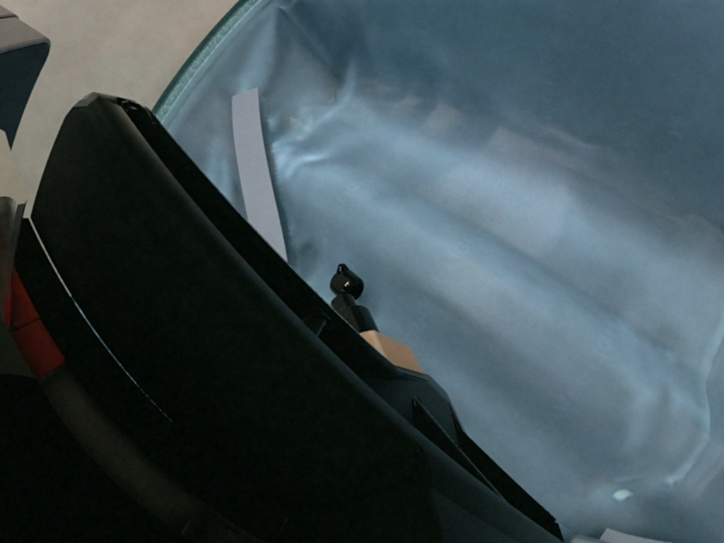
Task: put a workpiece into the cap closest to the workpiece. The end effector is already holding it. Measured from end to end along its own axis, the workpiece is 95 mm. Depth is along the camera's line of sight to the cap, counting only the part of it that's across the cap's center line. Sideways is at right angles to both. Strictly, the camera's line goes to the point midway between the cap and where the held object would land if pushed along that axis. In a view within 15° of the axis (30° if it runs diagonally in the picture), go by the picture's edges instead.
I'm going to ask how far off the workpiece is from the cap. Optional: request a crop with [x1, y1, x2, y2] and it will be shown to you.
[300, 250, 410, 360]
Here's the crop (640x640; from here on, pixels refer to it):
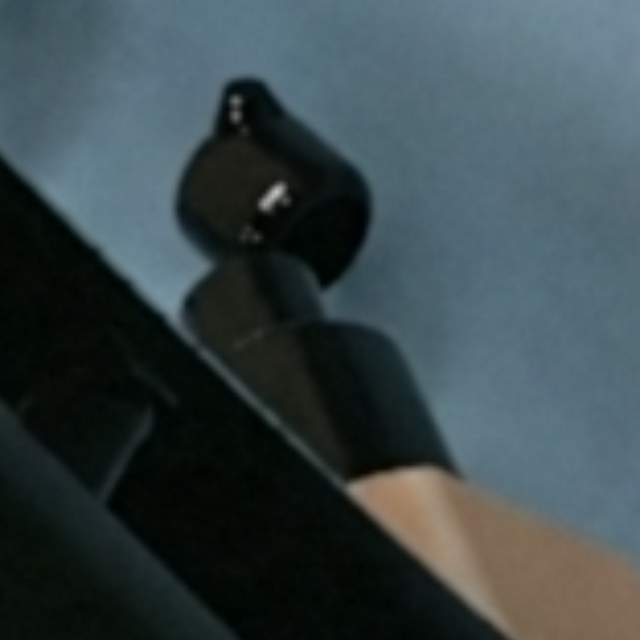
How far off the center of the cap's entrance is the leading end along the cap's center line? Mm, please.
4.5 mm
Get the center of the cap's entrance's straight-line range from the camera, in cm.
15.6 cm
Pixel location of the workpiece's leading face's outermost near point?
[211, 267]
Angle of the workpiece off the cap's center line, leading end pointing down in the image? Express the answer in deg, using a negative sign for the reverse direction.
-18
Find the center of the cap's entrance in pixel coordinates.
[319, 249]
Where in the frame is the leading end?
[246, 302]
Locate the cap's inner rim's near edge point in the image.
[292, 223]
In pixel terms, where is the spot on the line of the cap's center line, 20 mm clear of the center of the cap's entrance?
[477, 391]
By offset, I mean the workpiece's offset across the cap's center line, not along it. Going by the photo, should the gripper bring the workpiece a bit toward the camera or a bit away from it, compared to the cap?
A bit away from the camera, 9.6 mm.
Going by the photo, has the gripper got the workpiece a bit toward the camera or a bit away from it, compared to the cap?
A bit toward the camera, 9.6 mm.
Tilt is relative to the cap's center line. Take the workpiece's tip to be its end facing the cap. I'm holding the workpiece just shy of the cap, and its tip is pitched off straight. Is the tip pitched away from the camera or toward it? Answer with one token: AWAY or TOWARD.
AWAY
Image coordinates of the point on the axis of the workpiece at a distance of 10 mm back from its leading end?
[285, 397]
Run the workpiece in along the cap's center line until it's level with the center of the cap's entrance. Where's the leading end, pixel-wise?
[212, 270]
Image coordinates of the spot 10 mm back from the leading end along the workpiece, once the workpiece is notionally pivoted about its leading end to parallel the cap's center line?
[325, 378]
